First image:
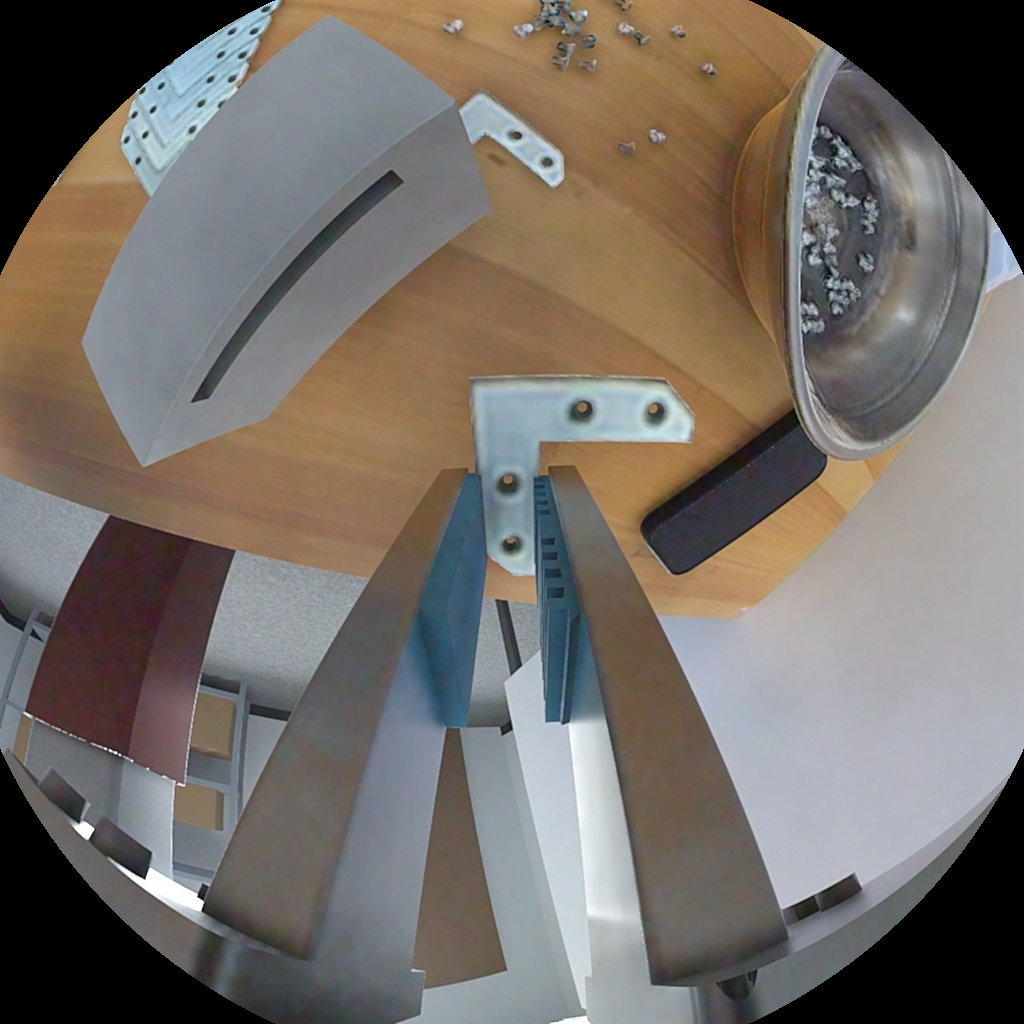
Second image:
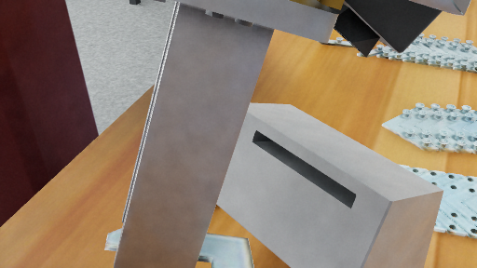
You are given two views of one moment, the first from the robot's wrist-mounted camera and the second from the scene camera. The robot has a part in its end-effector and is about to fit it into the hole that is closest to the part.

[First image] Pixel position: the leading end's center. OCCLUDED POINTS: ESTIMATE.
[469, 377]
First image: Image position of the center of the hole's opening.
[275, 293]
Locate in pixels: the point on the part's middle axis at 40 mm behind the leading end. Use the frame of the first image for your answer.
[609, 507]
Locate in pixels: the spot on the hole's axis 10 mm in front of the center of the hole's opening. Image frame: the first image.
[306, 335]
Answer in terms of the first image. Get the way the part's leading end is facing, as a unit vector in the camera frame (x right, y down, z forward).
[-0.73, -0.61, -0.30]
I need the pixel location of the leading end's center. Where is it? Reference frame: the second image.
[247, 240]
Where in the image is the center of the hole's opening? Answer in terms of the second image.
[299, 165]
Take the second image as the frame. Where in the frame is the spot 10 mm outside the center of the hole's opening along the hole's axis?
[282, 167]
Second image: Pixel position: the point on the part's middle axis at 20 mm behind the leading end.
[208, 261]
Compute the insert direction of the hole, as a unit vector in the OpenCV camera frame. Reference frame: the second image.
[0.72, -0.02, 0.70]
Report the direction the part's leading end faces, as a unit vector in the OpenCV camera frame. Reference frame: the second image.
[0.61, -0.17, 0.77]
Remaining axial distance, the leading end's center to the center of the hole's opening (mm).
31.2 mm
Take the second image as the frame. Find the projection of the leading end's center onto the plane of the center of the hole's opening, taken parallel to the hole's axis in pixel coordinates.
[305, 226]
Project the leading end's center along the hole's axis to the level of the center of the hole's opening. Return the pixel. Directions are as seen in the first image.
[375, 260]
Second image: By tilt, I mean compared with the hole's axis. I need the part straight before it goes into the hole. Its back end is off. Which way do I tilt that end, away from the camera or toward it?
Away from the camera.
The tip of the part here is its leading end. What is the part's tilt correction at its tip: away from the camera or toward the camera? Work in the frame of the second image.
The tip needs 5° toward the camera.
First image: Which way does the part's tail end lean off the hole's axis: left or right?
right
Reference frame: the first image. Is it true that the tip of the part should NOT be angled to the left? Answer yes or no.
yes
